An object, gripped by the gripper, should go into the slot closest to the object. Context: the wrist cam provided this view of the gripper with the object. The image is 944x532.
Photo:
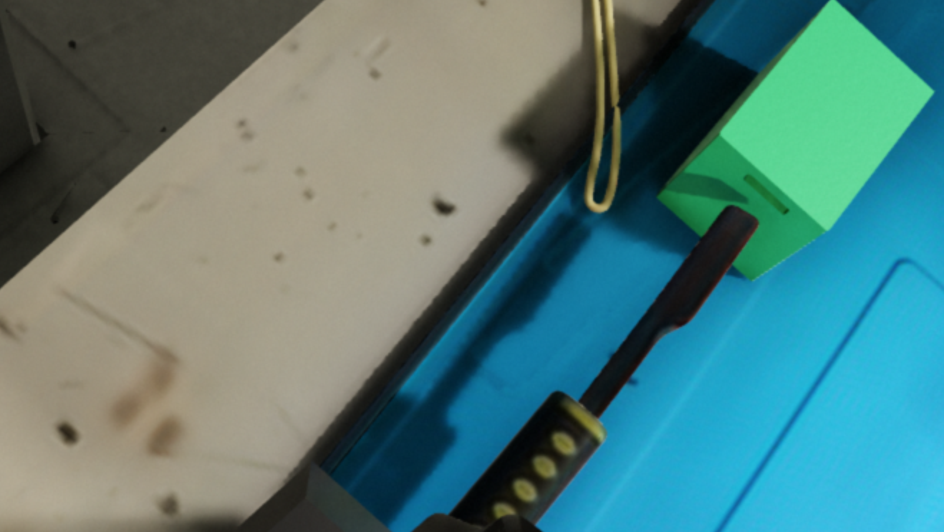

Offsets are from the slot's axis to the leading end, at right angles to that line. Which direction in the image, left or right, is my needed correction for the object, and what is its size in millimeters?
Right, 0.7 mm

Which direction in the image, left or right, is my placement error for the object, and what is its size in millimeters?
Left, 0.7 mm

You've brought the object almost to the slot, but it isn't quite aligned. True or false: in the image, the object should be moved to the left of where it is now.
False

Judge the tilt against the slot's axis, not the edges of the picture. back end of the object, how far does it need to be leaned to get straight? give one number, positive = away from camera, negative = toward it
-3°

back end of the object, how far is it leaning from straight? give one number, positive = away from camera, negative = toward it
+3°

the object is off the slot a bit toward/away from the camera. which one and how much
away, 2.1 mm
